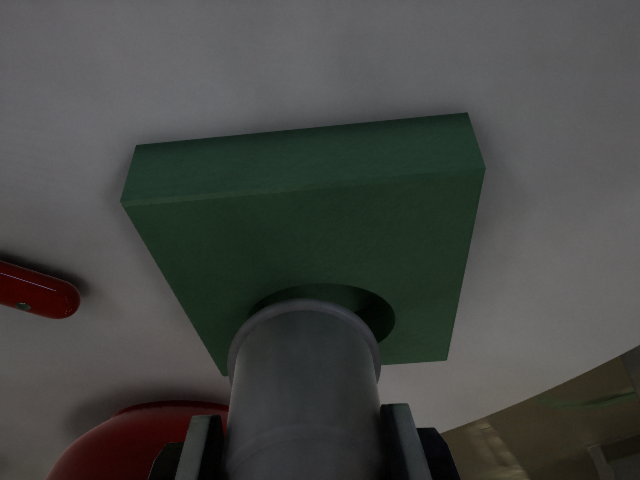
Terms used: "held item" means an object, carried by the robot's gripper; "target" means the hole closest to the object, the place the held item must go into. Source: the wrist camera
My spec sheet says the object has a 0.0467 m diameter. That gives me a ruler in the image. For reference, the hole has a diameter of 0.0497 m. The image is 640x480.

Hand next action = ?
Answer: Tilt the object's tail end 30.2 degrees away from the viewer, pivoting on its leading end. Shift the object 5 mm to the right and 4 mm away from the viewer. Then push it straight in.
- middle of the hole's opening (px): [320, 325]
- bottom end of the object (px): [304, 362]
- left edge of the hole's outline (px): [246, 327]
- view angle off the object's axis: 34.2 degrees
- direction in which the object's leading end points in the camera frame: [-0.03, -0.36, 0.93]
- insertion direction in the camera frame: [-0.03, -0.78, 0.63]
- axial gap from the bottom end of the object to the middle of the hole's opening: 15 mm
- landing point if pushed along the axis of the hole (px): [304, 319]
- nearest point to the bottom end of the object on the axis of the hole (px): [322, 367]
